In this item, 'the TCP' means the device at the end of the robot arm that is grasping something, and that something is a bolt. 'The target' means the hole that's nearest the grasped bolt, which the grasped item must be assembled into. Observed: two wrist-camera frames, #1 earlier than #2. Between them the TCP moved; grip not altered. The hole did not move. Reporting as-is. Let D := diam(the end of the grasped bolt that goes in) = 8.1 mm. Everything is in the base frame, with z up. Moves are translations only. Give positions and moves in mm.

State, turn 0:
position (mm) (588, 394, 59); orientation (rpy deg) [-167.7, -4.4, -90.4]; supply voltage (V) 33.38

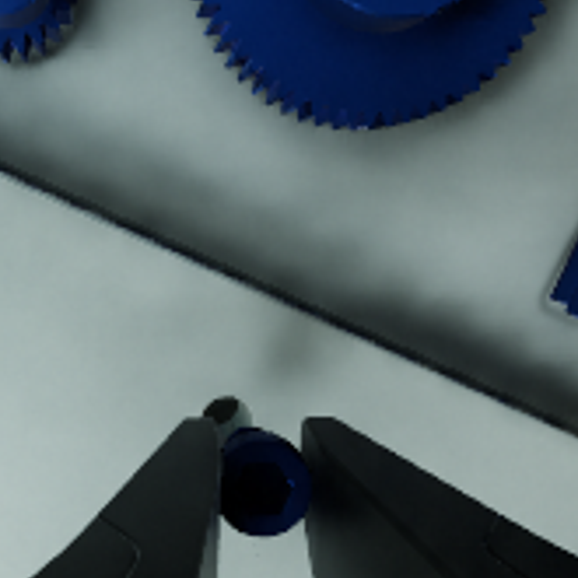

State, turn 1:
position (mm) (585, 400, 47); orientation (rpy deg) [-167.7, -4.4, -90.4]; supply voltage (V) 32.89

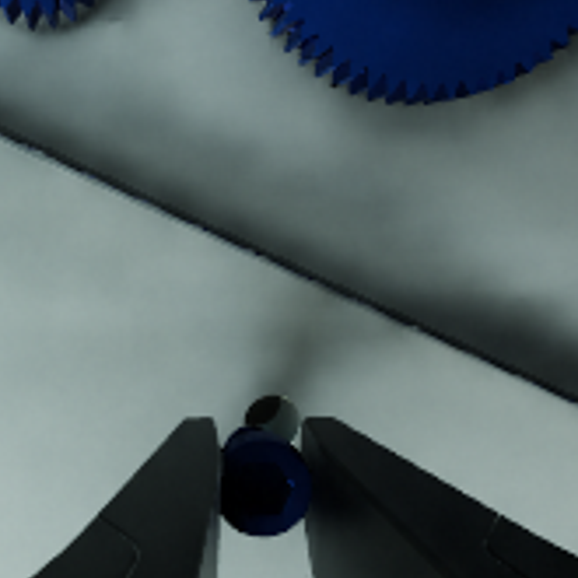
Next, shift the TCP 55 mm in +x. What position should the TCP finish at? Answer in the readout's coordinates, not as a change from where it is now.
(640, 400, 47)
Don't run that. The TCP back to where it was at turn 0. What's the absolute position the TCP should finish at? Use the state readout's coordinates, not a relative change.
(588, 394, 59)
